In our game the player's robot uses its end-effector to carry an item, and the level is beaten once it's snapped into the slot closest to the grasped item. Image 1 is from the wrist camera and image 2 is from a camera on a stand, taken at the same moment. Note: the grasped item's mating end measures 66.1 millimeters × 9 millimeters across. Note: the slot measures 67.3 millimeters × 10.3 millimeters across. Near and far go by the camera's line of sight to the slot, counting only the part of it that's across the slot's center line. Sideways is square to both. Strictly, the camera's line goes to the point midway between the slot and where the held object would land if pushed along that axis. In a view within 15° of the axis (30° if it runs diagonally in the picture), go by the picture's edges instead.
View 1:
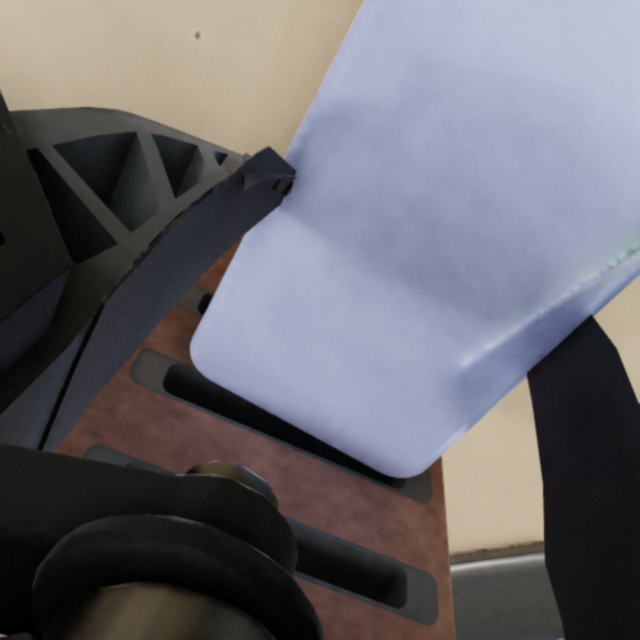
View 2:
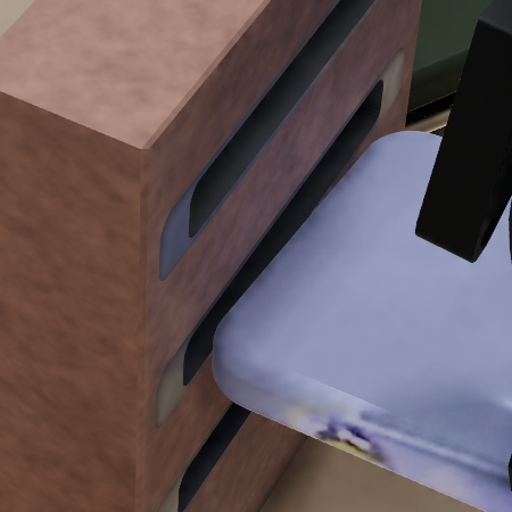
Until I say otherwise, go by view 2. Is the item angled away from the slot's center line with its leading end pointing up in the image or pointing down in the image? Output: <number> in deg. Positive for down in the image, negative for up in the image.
1
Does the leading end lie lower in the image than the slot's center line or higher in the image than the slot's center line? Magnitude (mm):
2.4 mm lower
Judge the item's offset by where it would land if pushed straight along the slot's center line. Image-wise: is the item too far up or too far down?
Too far down
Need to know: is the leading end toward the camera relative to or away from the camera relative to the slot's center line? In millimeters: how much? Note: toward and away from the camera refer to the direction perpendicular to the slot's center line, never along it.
1.0 mm away
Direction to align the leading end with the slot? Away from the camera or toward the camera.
toward
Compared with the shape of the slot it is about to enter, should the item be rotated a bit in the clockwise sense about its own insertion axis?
No
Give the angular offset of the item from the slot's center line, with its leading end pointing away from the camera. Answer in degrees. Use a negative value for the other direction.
3
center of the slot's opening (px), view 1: [290, 428]
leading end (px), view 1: [298, 418]
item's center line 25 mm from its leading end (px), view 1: [345, 357]
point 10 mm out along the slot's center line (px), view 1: [307, 403]
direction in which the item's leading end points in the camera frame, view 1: [-0.45, 0.66, 0.60]
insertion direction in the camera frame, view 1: [-0.44, 0.70, 0.56]
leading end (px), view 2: [295, 242]
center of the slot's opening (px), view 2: [289, 223]
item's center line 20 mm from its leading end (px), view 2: [413, 288]
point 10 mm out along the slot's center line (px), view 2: [347, 247]
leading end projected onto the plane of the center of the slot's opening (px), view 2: [285, 237]
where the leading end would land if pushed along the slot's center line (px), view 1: [295, 423]
